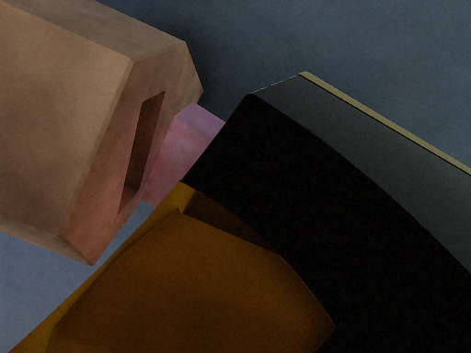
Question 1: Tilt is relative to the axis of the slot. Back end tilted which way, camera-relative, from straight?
Toward the camera.
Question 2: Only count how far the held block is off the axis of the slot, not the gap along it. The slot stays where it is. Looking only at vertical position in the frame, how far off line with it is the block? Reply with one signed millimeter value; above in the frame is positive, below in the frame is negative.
+3 mm
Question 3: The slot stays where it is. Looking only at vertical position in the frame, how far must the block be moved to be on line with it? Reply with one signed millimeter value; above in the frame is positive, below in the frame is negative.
-3 mm
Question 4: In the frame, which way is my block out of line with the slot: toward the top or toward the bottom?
top
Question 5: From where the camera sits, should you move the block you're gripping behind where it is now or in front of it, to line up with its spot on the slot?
In front
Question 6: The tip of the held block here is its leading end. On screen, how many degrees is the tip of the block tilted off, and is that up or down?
10°, up
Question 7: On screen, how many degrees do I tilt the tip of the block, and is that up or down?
10°, down
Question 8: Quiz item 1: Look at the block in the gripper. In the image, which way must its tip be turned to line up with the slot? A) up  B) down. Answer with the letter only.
B
